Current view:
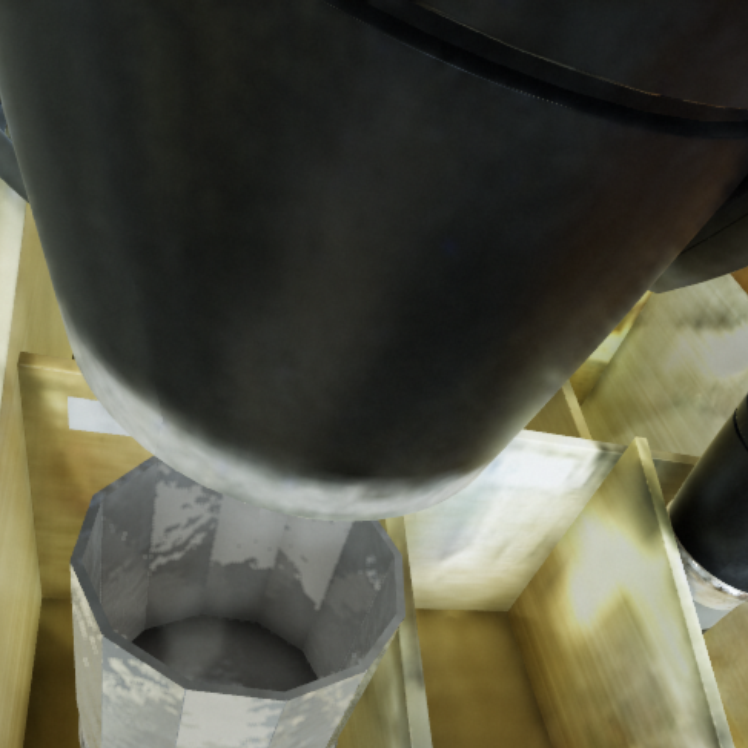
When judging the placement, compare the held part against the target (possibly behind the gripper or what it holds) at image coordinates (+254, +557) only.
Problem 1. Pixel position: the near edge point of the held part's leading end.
(265, 515)

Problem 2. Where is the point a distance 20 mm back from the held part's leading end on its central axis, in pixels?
(354, 182)

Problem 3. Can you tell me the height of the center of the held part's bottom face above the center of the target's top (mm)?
36.3

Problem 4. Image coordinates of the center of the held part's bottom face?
(308, 346)

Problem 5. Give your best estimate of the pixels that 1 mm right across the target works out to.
6.8

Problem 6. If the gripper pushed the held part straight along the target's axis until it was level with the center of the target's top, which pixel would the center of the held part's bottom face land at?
(258, 547)

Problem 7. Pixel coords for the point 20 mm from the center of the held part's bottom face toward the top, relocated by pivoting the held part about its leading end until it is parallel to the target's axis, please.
(353, 168)

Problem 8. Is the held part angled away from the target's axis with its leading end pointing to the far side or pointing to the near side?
far side

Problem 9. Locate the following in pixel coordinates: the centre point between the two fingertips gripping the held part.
(382, 73)
